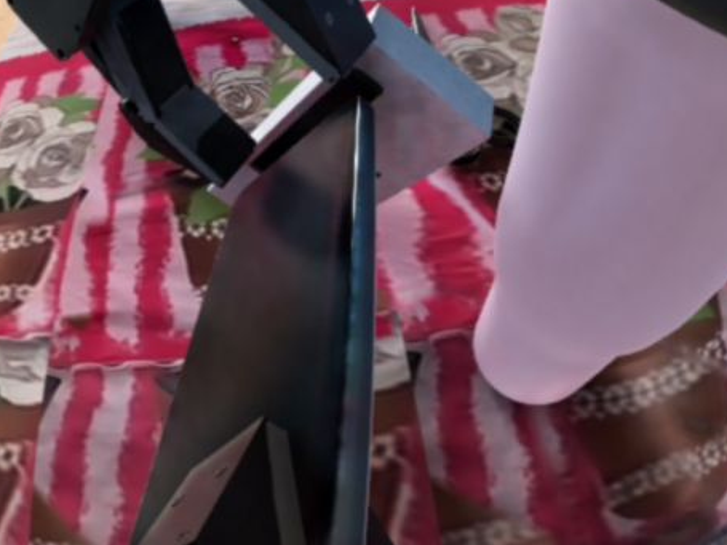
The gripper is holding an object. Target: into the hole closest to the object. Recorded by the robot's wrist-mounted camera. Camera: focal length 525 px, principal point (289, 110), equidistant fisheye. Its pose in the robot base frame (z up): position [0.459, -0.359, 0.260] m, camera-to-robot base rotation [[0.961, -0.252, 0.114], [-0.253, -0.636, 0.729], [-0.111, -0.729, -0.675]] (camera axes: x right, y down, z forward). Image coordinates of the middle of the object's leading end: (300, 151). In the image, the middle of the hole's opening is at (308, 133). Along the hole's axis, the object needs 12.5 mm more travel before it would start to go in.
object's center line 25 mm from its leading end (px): (292, 190)
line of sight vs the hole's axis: 50°
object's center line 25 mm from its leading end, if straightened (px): (278, 198)
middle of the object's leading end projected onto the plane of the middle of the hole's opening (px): (309, 130)
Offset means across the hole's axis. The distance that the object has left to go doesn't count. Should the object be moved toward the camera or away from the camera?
away from the camera
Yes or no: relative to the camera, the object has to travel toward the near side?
No
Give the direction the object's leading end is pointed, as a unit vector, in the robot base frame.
[0.35, 0.91, -0.21]
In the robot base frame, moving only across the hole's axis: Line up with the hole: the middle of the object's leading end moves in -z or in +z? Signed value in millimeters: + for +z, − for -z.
-2.1
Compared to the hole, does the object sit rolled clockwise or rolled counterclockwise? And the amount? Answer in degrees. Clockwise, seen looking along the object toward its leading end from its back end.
7° clockwise
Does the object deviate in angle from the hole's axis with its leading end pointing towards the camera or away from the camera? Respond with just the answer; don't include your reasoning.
away
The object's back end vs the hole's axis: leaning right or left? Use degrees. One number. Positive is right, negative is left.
+8
